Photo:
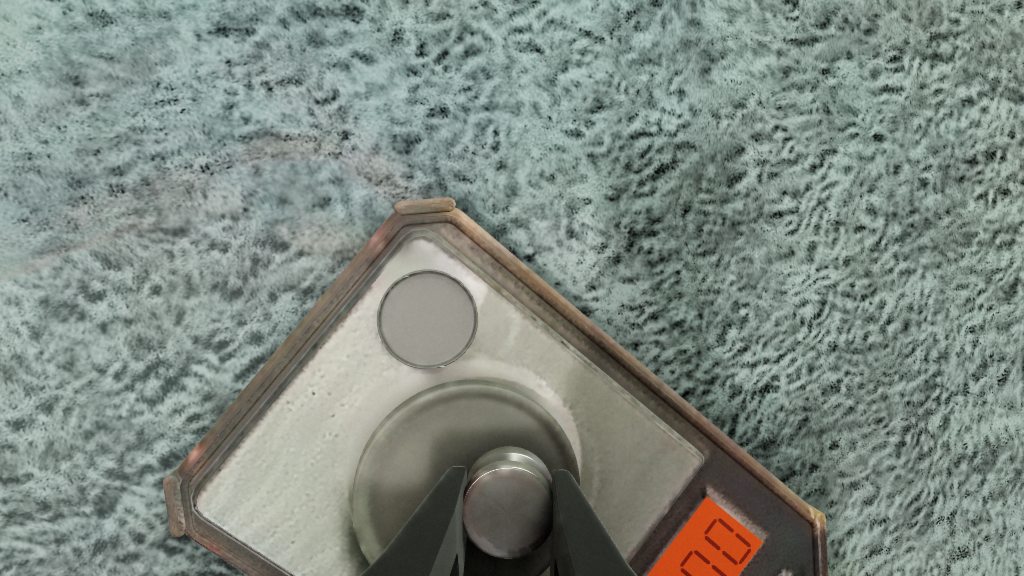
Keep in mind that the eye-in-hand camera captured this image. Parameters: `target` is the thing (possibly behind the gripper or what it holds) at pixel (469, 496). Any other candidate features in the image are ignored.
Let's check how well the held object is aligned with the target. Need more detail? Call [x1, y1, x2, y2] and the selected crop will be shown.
[320, 76, 820, 576]
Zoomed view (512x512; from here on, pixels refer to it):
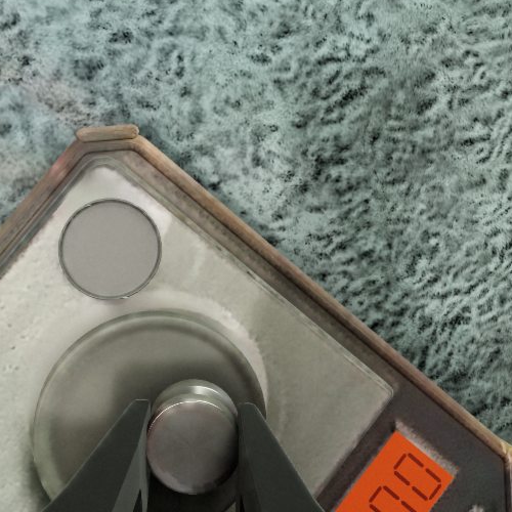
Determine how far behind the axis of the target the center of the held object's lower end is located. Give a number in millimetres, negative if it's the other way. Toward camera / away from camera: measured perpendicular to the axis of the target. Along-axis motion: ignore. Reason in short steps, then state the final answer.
Leading end at (194, 422), target at (153, 430)
Gap along the axis ≈ 3.5 mm
Pushed straight on, it lands at (190, 414)
Its miss has a component of 1.0 px toward the viewer
Scale that way ≈ 4.89 px/mm
Offset = 1.0 / 4.89 = 0.2 mm
So: -0.2
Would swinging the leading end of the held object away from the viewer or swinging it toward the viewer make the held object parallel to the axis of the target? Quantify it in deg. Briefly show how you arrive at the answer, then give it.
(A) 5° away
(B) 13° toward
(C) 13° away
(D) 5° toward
Leading end at (194, 422)
10 mm back along its center line: (192, 445)
If it were straight, that would be at (204, 445)
The difference has a component of 4.5 px toward the viewer
At about 5.48 px/mm, that's 4.5 / 5.48 = 0.8 mm
Its rear end leans asin(0.8 / 10) = 5° that way, so its leading end points away from the viewer
So: D
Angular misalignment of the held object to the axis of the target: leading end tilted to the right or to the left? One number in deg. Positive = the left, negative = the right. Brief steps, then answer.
Leading end at (194, 422)
10 mm back along its center line: (192, 445)
If it were straight, that would be at (204, 445)
The difference has a component of 11.2 px to the left
At about 5.83 px/mm, that's 11.2 / 5.83 = 1.9 mm
Its rear end leans asin(1.9 / 10) = 11° that way, so its leading end points to the right
So: -11
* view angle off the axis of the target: 25°
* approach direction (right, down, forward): [-0.18, -0.06, 0.98]
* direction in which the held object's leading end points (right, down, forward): [0.02, -0.05, 1.00]
